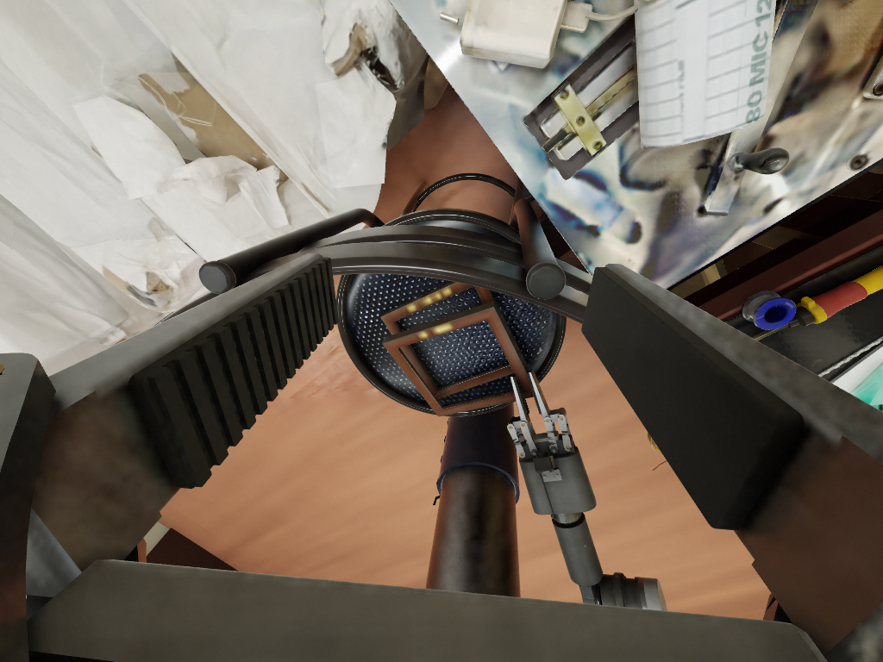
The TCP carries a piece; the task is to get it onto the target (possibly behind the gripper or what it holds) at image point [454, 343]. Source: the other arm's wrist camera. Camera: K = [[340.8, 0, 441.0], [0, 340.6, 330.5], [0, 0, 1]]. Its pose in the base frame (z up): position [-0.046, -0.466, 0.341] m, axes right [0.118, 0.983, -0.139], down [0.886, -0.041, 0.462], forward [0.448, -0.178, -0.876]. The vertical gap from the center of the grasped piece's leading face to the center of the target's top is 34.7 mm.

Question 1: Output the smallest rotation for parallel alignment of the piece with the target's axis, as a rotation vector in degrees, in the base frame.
[-2, -11, 0]

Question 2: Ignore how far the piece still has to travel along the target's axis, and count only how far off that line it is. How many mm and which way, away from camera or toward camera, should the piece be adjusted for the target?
13.5 mm toward the camera.

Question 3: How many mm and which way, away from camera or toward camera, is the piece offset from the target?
13.5 mm away from the camera.

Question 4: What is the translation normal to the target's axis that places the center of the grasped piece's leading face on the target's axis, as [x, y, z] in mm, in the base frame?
[-17.8, -15.0, 0.0]

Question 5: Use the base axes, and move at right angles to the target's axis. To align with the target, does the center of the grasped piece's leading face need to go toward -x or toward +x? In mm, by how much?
-x, 17.8 mm

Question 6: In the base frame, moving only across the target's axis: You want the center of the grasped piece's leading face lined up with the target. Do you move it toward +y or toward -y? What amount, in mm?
-y, 15.0 mm

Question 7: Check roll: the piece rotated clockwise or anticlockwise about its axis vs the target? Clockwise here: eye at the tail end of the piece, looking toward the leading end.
clockwise

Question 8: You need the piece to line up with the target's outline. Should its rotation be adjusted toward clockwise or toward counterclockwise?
It should be adjusted toward counterclockwise.

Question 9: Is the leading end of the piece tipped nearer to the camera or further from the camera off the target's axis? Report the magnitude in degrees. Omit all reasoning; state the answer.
nearer, 11°

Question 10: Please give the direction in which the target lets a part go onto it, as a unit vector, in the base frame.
[0.00, 0.00, -1.00]

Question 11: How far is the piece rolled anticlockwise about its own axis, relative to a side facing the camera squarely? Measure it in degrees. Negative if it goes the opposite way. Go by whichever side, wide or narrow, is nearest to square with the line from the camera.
31
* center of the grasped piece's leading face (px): (462, 363)
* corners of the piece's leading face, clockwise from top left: (384, 337), (494, 300), (537, 389), (439, 410)
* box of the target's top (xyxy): [379, 270, 528, 400]
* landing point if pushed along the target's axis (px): (464, 352)
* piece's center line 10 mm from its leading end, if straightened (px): (462, 367)
